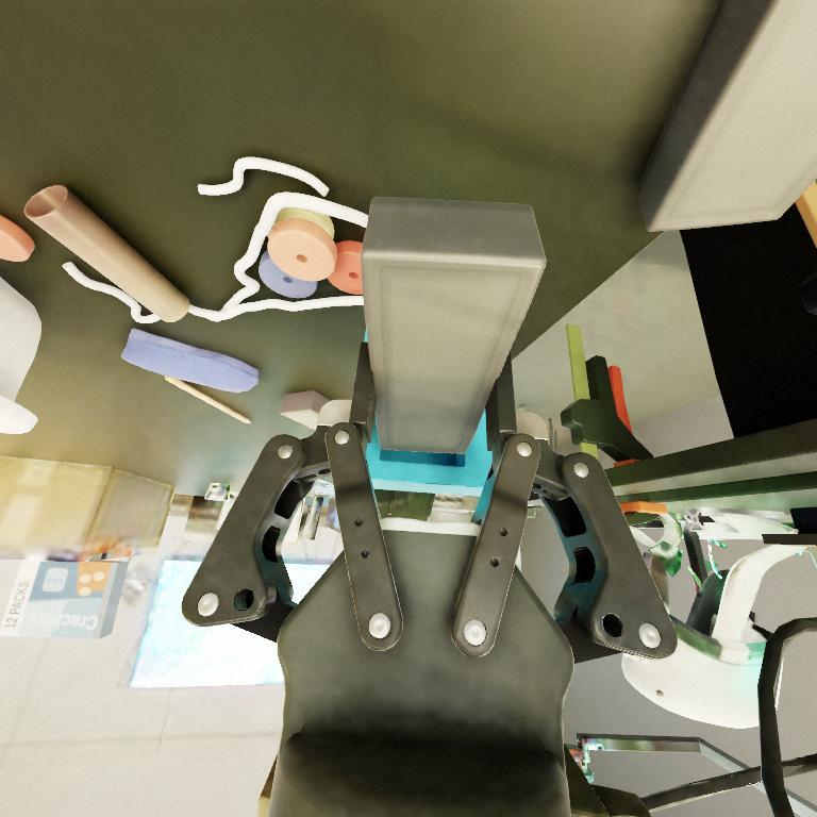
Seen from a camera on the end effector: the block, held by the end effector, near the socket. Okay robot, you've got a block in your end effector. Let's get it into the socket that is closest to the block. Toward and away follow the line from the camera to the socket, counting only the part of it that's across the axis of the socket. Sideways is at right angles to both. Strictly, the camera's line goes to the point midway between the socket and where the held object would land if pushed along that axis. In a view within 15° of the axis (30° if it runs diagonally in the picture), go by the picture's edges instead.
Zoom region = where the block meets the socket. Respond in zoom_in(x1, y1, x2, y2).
zoom_in(230, 170, 610, 550)
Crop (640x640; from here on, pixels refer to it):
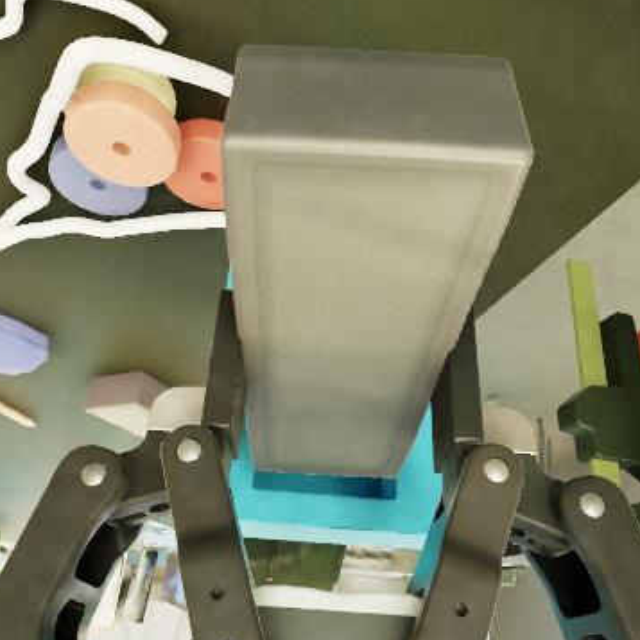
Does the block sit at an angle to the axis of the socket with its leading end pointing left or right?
right
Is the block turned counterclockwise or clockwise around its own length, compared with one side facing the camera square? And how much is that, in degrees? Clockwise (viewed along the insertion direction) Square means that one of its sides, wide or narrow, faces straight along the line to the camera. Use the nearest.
counterclockwise, 5.9°
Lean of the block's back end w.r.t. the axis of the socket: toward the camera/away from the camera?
away
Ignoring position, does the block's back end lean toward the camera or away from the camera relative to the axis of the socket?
away
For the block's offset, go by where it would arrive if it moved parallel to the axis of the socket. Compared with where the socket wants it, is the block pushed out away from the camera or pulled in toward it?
Pushed out
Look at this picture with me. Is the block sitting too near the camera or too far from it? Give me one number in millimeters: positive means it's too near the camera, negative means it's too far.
-3 mm
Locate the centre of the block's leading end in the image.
(326,438)
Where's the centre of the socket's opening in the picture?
(326,453)
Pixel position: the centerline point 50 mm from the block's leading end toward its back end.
(337,356)
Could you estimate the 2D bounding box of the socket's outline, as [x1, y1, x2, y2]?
[251, 407, 396, 500]
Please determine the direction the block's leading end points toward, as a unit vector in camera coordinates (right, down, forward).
[-0.03, 0.52, 0.85]
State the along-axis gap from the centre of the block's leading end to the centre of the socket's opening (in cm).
0.7 cm
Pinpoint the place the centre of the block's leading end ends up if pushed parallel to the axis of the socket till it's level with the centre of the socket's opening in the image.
(323,444)
